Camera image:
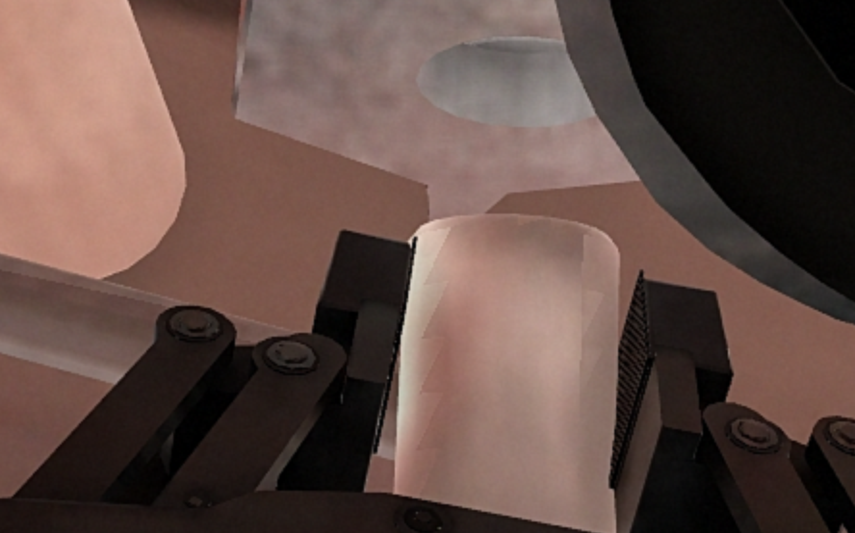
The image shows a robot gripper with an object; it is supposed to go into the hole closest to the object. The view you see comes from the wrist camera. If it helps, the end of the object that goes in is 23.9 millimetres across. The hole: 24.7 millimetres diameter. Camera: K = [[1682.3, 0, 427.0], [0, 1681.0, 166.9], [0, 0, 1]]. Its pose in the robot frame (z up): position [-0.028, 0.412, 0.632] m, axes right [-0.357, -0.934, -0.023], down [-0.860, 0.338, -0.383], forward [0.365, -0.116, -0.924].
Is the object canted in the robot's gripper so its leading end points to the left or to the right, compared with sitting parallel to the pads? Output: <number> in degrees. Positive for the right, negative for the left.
-7
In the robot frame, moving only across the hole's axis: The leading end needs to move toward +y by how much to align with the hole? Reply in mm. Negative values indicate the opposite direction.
-0.6
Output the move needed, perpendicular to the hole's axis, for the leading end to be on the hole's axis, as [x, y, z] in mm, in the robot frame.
[-0.3, -0.6, 0.1]
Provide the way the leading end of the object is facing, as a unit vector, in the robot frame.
[0.91, -0.40, 0.12]
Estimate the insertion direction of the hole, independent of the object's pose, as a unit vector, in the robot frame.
[0.92, -0.40, 0.00]
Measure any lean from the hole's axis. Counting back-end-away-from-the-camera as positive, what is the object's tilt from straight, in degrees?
7 degrees
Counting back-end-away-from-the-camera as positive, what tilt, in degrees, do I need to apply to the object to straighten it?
-7 degrees
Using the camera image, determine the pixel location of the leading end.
(512,236)
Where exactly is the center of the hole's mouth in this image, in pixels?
(522,84)
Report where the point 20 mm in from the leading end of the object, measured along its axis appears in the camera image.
(506,414)
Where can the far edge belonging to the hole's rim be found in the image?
(521,127)
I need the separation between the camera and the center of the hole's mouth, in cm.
19.8 cm
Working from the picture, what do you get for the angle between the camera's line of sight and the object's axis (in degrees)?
77°
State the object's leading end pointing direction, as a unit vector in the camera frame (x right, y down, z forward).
[0.05, -0.96, 0.26]
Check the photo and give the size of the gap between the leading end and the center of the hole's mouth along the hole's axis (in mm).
19.1 mm
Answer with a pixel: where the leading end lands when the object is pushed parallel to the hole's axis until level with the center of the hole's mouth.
(516,84)
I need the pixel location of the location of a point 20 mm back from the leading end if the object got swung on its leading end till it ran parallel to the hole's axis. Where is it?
(508,409)
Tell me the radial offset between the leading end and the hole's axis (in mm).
0.7 mm
